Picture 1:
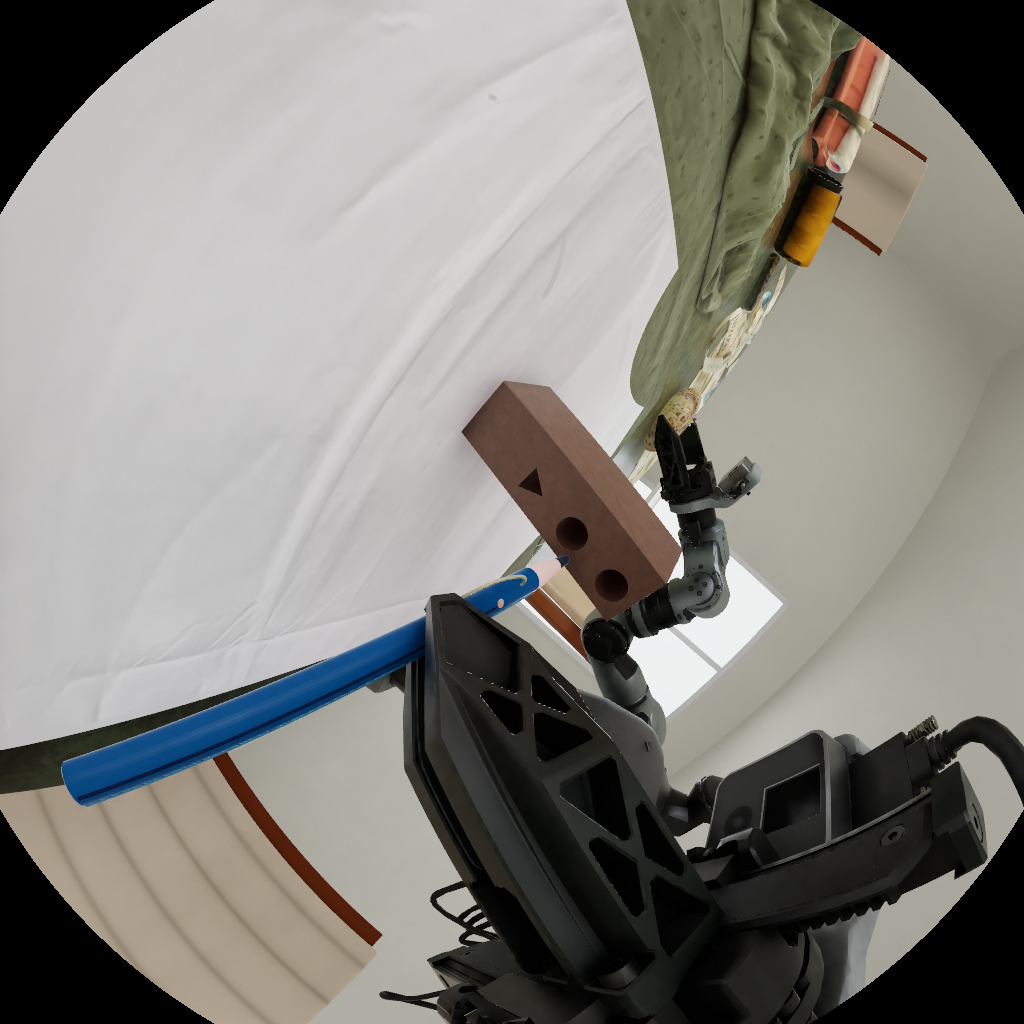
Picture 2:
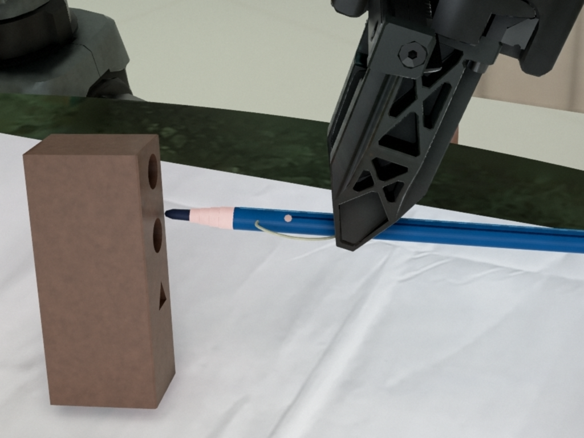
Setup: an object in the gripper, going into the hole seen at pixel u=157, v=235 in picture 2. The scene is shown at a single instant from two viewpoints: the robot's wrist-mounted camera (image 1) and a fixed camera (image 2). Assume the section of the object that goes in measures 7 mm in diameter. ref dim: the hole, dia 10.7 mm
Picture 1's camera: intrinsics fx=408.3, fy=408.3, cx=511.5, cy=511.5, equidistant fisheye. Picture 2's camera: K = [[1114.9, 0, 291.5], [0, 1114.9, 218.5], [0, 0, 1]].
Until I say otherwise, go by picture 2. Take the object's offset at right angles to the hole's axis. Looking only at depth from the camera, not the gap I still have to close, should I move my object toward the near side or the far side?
Toward the near side.
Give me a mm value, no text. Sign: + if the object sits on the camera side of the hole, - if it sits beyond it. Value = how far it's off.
-3.5
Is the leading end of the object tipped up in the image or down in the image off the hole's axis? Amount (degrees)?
up, 3°
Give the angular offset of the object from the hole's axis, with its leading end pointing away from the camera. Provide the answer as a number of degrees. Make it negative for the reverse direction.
-5
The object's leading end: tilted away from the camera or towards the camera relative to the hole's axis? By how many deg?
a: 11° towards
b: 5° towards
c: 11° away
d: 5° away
b
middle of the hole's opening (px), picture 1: (571,533)
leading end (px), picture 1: (568,558)
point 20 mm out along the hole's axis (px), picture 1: (542,553)
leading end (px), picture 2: (164,213)
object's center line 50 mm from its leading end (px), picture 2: (327,224)
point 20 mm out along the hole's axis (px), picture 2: (222,236)
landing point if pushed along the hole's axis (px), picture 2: (161,213)
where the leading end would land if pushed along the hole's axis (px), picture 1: (569,557)
